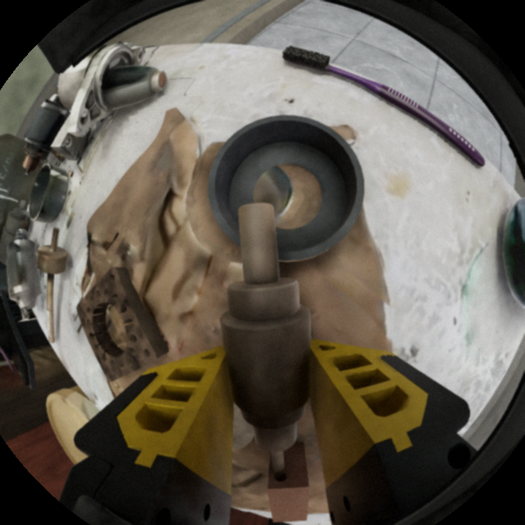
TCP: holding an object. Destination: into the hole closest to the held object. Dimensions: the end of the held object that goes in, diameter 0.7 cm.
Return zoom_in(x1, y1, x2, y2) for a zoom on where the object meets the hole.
zoom_in(230, 420, 330, 520)
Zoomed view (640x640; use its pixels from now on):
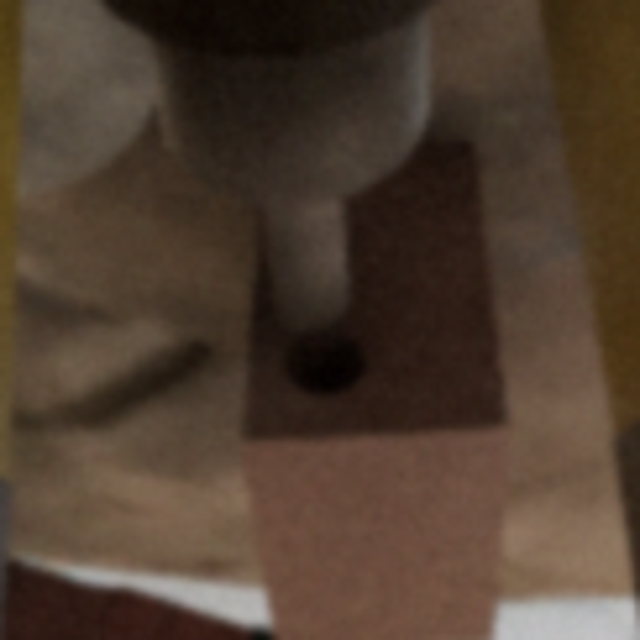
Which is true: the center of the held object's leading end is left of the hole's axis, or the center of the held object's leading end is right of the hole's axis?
Left
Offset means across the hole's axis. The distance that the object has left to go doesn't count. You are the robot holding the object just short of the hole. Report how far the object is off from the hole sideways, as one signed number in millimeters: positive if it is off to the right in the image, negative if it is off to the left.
-0.7 mm
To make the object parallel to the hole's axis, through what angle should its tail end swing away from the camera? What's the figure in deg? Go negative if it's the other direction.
5
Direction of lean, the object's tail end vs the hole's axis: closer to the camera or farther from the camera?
Closer
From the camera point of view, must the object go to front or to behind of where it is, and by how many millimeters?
To front, 6.6 mm
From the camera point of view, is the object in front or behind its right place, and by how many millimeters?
Behind, 6.6 mm
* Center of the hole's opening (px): (325, 363)
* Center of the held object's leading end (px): (312, 307)
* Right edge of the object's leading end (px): (349, 303)
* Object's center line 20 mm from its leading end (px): (302, 197)
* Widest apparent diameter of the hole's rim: 84 px
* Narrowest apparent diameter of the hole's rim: 58 px
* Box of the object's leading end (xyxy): [276, 280, 348, 334]
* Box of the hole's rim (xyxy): [283, 334, 367, 393]
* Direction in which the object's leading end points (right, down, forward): [0.08, 1.00, 0.05]
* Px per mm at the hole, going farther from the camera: 7.5
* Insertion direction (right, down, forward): [0.08, 1.00, -0.05]
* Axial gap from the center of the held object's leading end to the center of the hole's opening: 1.6 mm
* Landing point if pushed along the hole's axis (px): (313, 315)
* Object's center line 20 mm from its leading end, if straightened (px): (300, 182)
